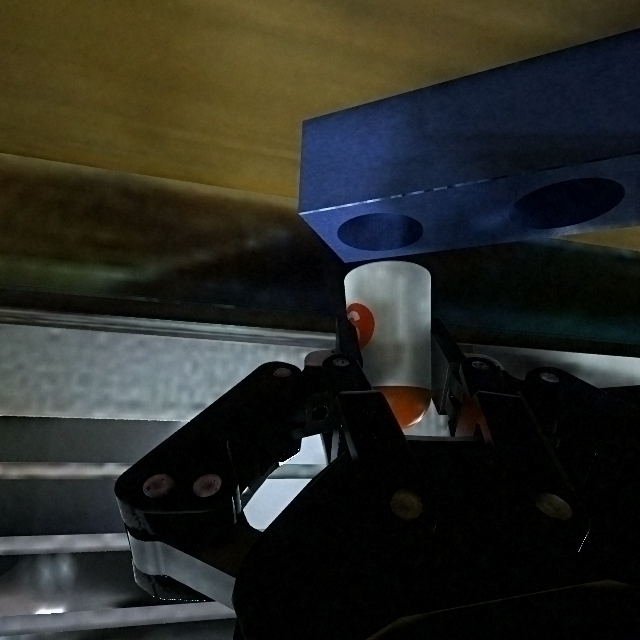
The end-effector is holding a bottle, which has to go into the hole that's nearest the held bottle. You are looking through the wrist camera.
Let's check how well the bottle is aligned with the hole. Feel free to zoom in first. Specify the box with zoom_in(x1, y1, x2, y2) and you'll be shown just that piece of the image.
zoom_in(190, 120, 580, 510)
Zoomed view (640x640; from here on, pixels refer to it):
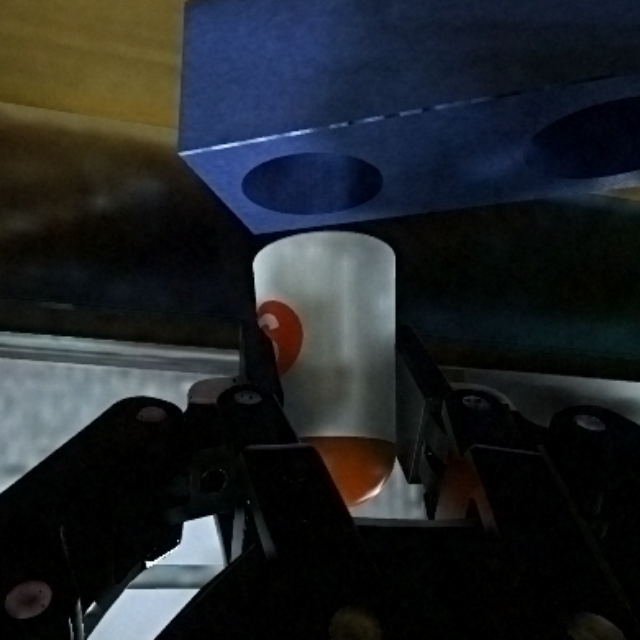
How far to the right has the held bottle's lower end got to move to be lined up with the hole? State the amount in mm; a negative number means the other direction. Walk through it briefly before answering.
Leading end at (323, 260), hole at (311, 186)
Gap along the axis ≈ 26.5 mm
Pushed straight in, it lands at (322, 163)
Its miss has a component of 11.1 px to the right
Scale that way ≈ 3.78 px/mm
Offset = 11.1 / 3.78 = 2.9 mm
Final answer: -2.9
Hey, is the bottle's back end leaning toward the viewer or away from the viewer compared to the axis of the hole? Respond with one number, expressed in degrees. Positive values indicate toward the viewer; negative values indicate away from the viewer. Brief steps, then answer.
If it were straight, the bottle would be seen about 70° from end-on
It's seen about 66° from end-on
Its back end leans 70 - 66 = 4° toward the viewer, so its leading end points away from the viewer
Final answer: 4
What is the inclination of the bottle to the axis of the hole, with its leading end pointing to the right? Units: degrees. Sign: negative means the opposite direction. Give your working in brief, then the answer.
Leading end at (323, 260)
50 mm back along its center line: (330, 464)
If it were straight, that would be at (324, 465)
The difference has a component of 5.6 px to the right
At about 4.44 px/mm, that's 5.6 / 4.44 = 1.3 mm
Its back end leans asin(1.3 / 50) = 1° that way, so its leading end points to the left
Final answer: -1
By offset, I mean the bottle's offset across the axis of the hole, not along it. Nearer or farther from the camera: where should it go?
farther
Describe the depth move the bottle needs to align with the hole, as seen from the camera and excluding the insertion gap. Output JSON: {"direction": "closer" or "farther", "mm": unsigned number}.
{"direction": "farther", "mm": 13.4}
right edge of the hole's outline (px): (383, 184)
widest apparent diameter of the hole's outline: 142 px
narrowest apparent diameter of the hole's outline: 62 px
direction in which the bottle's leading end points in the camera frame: [0.02, -0.95, 0.31]
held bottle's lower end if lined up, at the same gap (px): (311, 277)
